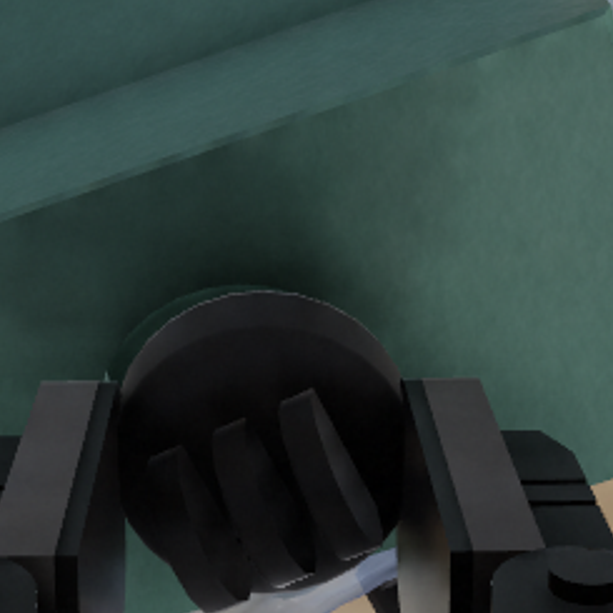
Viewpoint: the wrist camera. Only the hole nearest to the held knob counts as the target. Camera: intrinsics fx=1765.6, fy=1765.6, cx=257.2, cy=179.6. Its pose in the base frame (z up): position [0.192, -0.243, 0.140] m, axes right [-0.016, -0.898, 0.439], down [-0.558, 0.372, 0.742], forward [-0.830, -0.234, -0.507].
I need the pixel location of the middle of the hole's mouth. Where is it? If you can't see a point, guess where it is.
(240, 411)
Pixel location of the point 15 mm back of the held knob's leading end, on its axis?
(265, 509)
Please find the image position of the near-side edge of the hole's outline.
(231, 284)
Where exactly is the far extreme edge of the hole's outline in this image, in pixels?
(249, 530)
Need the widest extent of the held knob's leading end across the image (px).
292
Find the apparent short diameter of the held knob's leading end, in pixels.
253
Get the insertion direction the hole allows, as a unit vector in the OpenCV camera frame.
[-0.04, -0.39, 0.92]
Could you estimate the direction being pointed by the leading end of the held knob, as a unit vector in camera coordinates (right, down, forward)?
[-0.01, -0.38, 0.92]
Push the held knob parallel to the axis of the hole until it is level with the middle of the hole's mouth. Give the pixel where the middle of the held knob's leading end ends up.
(258, 363)
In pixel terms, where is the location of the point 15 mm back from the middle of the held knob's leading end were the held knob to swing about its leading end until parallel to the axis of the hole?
(270, 510)
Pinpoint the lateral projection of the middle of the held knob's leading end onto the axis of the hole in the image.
(244, 468)
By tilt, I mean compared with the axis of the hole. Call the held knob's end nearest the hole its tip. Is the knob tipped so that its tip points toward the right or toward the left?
Its tip points toward the right.
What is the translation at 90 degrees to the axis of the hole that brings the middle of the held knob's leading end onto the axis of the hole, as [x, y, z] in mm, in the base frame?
[-4.3, 2.9, 1.9]
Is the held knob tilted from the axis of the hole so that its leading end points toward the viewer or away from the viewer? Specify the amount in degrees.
0.3° away
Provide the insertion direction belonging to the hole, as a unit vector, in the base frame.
[-0.55, -0.32, -0.77]
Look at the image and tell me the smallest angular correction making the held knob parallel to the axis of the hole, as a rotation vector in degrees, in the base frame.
[1, -1, -1]
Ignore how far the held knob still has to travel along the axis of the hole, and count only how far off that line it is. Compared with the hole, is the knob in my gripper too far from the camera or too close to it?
It's too close to the camera.
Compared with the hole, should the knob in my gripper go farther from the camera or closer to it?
It should go farther from the camera.
